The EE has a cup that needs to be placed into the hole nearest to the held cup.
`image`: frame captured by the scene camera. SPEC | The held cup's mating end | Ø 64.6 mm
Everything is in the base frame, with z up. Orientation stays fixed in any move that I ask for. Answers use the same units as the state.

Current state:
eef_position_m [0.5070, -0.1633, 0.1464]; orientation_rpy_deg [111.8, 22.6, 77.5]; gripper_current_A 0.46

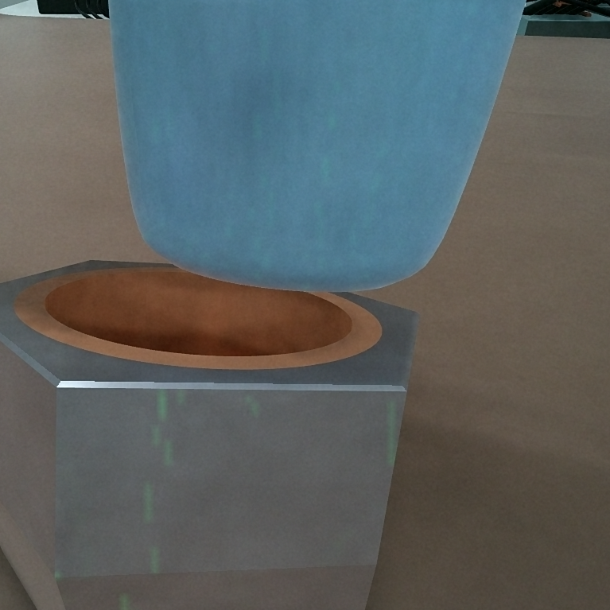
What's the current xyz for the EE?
[0.5070, -0.1633, 0.1464]
